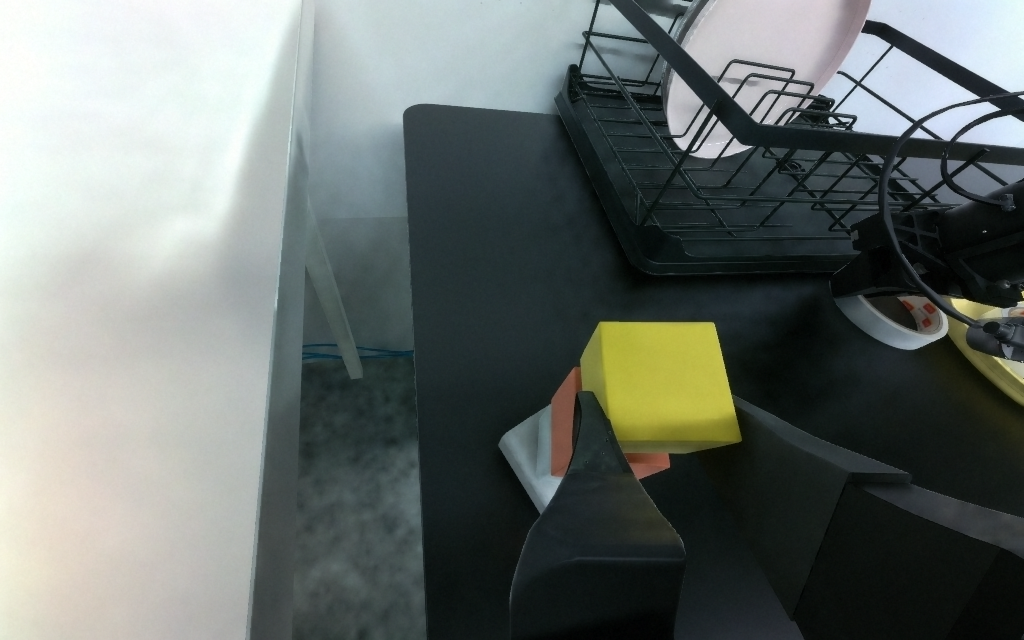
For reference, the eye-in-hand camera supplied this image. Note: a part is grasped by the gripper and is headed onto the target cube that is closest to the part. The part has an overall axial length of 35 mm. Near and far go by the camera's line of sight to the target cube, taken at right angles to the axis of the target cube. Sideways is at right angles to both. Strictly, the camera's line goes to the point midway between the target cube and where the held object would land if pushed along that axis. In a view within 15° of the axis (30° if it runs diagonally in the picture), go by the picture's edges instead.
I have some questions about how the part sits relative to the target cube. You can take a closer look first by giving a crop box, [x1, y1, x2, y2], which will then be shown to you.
[530, 300, 770, 540]
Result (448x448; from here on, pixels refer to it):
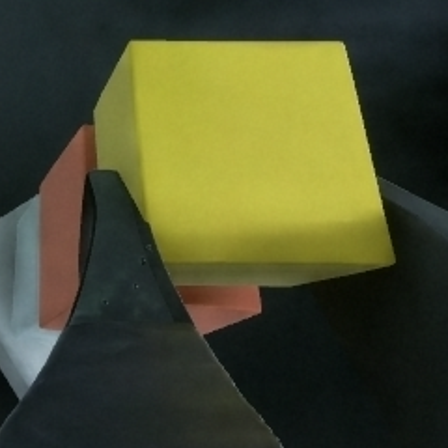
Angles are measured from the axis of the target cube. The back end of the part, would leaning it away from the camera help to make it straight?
Yes
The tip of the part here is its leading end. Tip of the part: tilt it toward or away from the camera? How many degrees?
Toward, 14.0°
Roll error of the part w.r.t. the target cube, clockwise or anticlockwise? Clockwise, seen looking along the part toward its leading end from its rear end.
anticlockwise
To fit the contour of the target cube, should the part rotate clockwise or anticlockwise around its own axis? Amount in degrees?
3.8 degrees clockwise
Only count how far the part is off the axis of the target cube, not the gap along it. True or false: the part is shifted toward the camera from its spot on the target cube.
False
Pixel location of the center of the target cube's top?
(168, 212)
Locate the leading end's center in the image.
(187, 193)
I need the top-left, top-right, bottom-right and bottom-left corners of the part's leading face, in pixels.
(92, 109), (260, 109), (292, 286), (105, 285)
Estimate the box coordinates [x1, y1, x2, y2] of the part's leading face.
[92, 109, 292, 286]
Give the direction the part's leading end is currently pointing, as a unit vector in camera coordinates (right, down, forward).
[0.02, 0.42, 0.91]
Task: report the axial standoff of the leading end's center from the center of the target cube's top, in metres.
0.006
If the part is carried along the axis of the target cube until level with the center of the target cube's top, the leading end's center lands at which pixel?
(173, 204)
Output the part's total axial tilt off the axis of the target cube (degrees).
14.0
